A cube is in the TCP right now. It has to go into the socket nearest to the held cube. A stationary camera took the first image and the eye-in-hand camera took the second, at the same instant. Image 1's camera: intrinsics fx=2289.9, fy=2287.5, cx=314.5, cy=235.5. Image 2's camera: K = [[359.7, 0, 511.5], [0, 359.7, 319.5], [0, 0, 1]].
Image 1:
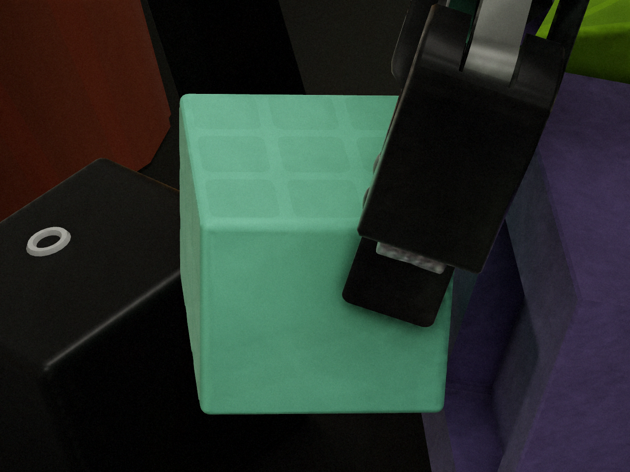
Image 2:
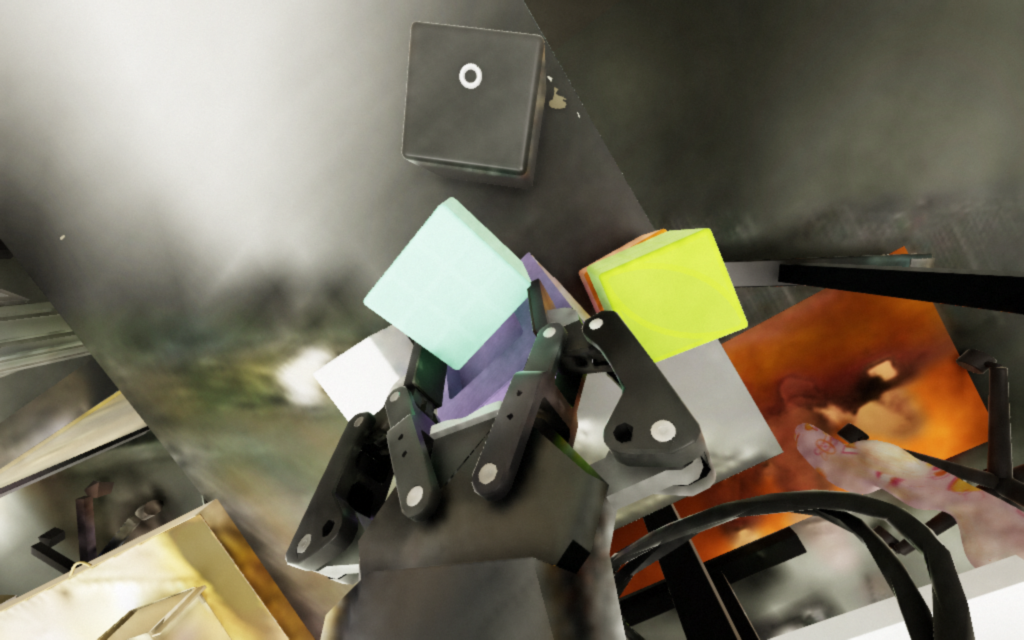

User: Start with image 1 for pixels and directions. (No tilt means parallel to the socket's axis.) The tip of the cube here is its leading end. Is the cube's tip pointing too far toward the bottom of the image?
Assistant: No

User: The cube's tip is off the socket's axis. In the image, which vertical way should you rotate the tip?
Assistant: Down

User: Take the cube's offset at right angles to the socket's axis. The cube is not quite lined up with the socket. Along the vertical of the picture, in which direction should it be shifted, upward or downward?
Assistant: Downward

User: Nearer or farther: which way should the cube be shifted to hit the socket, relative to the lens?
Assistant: Nearer

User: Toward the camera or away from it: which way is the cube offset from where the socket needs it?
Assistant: Away

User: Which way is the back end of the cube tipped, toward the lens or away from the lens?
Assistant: Away from the lens

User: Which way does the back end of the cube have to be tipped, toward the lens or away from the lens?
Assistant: Toward the lens
